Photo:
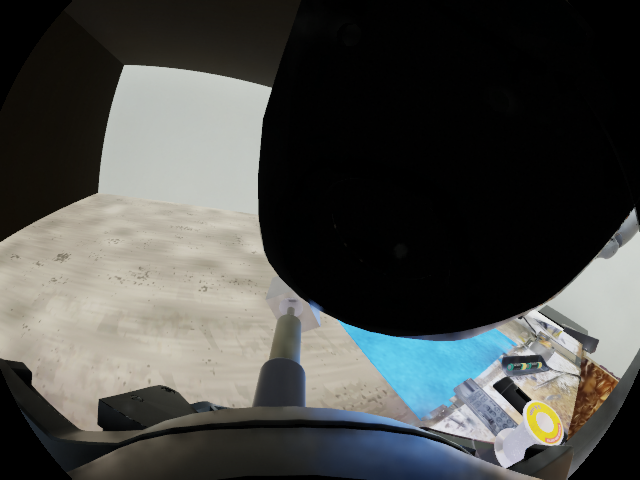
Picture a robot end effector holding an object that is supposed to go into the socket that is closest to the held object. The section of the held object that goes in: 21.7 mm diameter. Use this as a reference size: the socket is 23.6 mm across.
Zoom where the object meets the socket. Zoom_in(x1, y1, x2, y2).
zoom_in(230, 270, 330, 370)
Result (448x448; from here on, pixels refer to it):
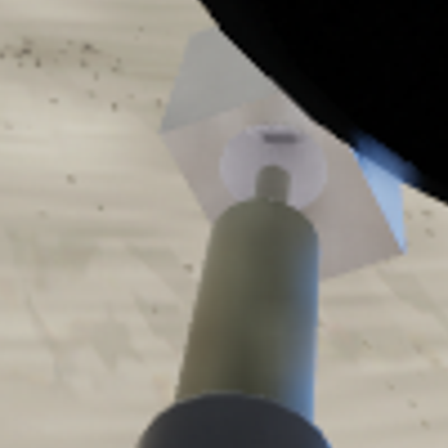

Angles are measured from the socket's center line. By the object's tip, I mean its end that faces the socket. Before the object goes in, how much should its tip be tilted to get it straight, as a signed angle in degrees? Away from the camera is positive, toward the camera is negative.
-4°

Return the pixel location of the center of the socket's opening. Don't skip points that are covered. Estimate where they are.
(273, 169)

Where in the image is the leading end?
(273, 179)

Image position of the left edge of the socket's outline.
(219, 162)

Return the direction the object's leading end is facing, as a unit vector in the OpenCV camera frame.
[-0.05, -0.21, 0.98]

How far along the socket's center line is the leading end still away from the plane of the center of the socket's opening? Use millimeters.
3.7 mm

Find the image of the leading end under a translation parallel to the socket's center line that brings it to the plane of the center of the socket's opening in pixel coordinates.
(274, 171)

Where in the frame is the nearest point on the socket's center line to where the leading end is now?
(272, 178)

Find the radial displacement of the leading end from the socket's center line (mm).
0.3 mm
